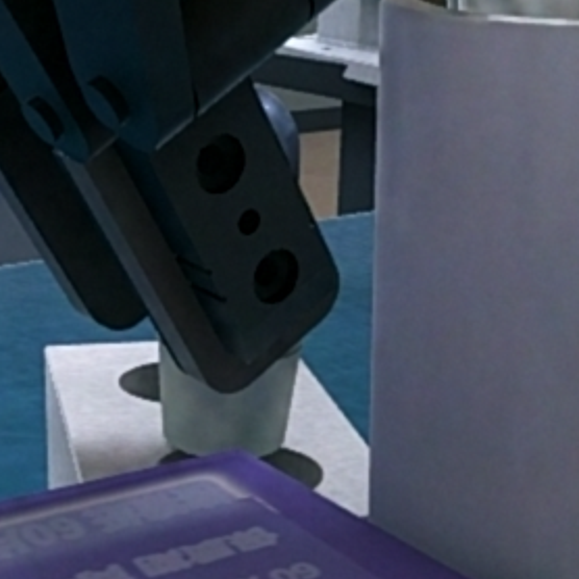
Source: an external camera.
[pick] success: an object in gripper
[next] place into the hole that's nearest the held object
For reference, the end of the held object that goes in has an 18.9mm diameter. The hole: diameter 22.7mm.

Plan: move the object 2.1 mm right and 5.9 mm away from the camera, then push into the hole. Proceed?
Not yet. That move goes the wrong way. Swing the object's top 3° left and 2° away from the camera, pivoting on its leading end. Move the object 2.1 mm right and 5.9 mm toward the camera. Then slide it straight in.

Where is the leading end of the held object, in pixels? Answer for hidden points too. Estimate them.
(223, 436)

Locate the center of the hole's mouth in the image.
(238, 471)

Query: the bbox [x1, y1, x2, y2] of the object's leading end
[161, 413, 285, 461]

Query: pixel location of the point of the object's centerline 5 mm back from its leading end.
(225, 402)

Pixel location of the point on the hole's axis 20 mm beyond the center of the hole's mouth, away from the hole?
(241, 326)

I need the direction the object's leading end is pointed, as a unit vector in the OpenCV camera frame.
[-0.05, 0.91, 0.41]

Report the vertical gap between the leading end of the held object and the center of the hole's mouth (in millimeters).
2.8

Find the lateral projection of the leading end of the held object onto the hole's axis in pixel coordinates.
(238, 452)

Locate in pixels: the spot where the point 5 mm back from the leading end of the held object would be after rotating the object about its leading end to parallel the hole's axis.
(224, 401)

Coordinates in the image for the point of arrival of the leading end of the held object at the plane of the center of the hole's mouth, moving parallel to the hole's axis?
(223, 455)
